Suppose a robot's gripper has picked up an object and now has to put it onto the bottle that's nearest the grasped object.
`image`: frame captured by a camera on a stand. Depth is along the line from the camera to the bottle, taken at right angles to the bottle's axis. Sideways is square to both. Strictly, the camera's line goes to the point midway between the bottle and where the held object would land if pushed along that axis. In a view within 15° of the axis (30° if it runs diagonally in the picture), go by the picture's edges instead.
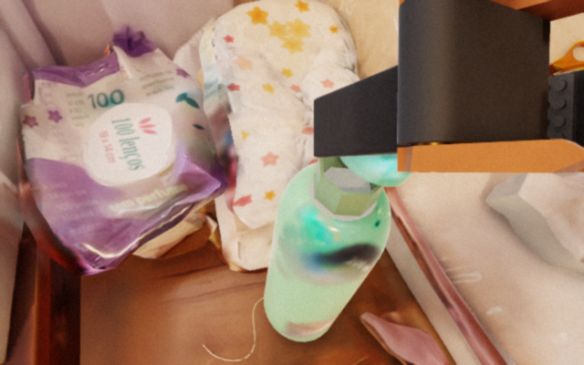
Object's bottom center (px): [371, 153]
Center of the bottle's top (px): [352, 168]
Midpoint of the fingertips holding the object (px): [367, 130]
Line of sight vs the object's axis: 56 deg
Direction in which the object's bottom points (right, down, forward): [-0.35, 0.61, 0.71]
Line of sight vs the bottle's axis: 42 deg
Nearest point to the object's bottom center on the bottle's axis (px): [355, 160]
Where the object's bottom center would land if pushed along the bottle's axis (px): [368, 161]
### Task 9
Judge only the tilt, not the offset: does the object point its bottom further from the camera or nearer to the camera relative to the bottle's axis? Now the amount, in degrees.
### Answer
Nearer, 9 deg
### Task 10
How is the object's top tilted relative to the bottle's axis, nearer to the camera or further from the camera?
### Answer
Further
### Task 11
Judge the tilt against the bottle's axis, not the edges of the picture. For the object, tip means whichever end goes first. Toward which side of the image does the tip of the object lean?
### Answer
Left
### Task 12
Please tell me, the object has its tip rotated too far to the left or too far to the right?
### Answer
Too far to the left.
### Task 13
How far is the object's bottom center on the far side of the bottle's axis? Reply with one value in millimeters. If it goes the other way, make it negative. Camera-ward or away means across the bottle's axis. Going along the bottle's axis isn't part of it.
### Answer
6
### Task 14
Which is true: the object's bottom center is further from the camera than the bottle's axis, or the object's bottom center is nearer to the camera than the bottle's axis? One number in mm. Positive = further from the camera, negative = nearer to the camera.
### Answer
6
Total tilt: 14 deg
